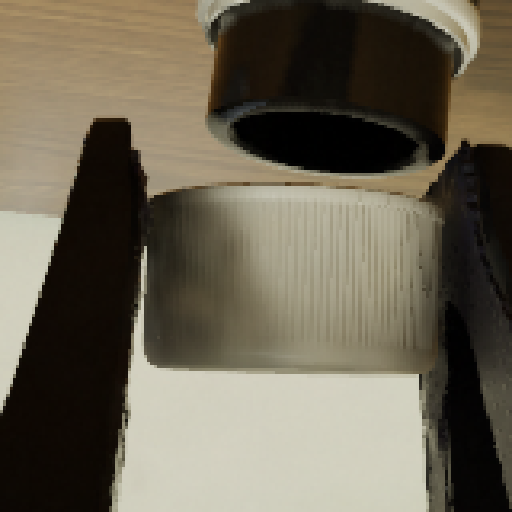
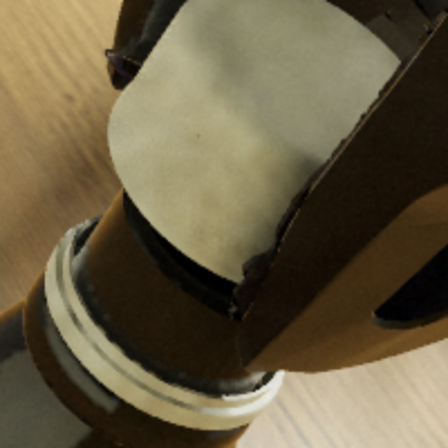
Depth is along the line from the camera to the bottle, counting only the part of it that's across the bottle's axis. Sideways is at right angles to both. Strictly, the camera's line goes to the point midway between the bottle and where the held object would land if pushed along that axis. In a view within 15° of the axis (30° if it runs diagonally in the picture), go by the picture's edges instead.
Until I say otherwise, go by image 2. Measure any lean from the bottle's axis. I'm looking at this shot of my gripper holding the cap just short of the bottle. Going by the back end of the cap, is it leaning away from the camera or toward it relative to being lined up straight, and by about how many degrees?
Toward the camera, 7°

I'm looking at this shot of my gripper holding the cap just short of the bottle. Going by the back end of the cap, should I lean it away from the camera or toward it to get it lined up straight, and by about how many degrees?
Away from the camera, 7°

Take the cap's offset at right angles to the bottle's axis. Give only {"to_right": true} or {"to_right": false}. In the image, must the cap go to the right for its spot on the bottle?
{"to_right": true}
